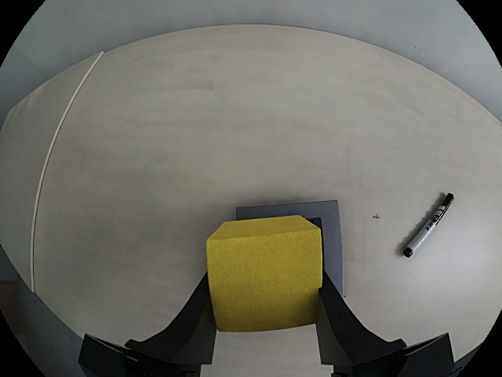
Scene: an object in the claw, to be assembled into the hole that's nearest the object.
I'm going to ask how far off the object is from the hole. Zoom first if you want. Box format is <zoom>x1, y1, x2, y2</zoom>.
<zoom>180, 150, 400, 370</zoom>
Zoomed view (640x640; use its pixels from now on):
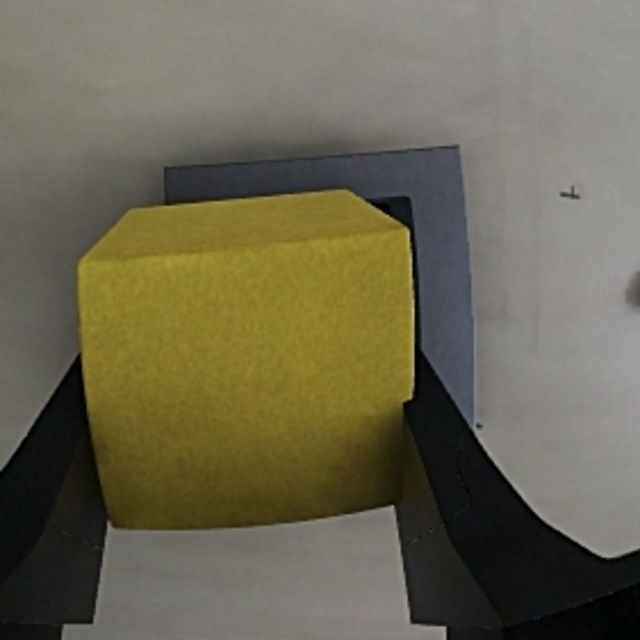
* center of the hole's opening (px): [320, 303]
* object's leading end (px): [246, 305]
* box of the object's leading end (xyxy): [124, 187, 357, 404]
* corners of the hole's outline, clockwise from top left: [212, 210], [411, 194], [422, 387], [222, 407]
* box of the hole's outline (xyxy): [212, 194, 422, 407]
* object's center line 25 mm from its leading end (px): [248, 339]
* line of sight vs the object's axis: 19°
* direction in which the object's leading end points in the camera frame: [0.04, 0.01, 1.00]
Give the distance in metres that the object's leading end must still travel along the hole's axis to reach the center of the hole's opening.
Hard to tell from nearly end-on: about 0.016 to 0.035 m. A look from the side would help.
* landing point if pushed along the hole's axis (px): [246, 297]
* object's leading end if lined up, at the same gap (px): [332, 312]
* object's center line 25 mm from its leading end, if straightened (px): [246, 316]
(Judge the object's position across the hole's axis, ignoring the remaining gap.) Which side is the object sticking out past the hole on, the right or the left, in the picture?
left
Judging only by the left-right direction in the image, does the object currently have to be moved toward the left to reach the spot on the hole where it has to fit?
No
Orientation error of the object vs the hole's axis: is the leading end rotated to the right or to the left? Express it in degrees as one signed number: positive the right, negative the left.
-1
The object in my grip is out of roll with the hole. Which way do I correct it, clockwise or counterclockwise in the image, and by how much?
Clockwise, by 2°.
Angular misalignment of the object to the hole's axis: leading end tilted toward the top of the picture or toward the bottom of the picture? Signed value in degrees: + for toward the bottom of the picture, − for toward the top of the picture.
-13
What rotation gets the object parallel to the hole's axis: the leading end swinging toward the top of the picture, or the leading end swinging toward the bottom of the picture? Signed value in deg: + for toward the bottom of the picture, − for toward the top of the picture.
13
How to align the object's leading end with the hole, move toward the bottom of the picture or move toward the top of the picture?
down
